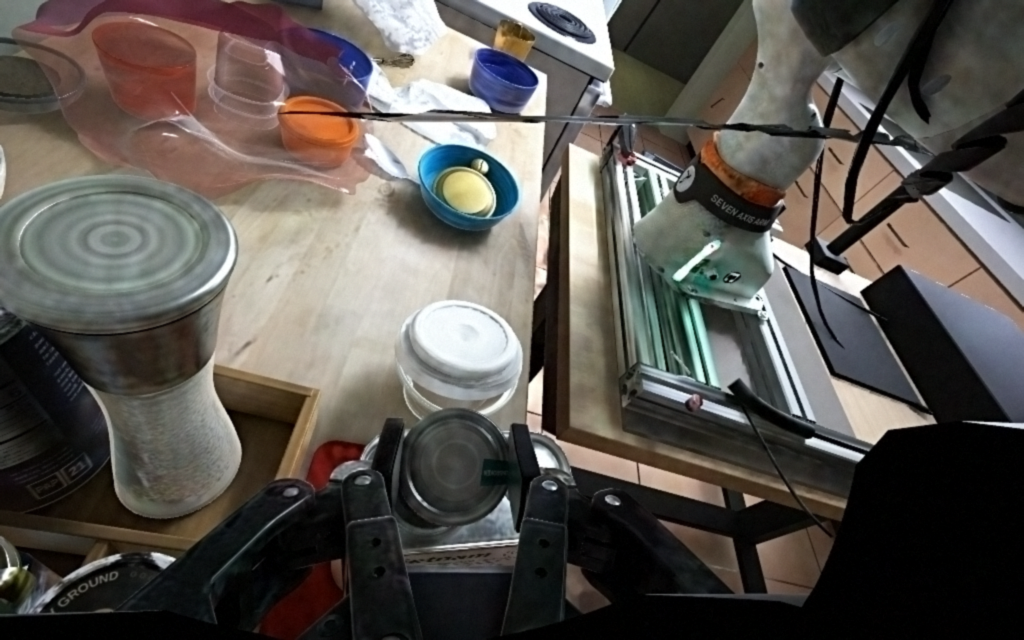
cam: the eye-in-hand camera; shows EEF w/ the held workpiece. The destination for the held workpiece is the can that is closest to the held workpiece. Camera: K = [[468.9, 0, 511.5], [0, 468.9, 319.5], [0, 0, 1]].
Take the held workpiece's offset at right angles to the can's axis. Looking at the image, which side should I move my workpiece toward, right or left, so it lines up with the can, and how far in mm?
Right, 2.1 mm

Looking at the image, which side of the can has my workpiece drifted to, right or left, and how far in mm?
Left, 2.1 mm

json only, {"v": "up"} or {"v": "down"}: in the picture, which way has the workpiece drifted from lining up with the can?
{"v": "down"}

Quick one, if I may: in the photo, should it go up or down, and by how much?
Up, 10.6 mm

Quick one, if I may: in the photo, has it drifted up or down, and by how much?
Down, 10.6 mm

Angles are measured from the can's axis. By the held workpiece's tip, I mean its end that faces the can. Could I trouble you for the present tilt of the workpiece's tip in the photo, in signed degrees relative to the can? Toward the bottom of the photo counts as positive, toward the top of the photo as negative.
-14°

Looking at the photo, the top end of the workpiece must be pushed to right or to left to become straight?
right
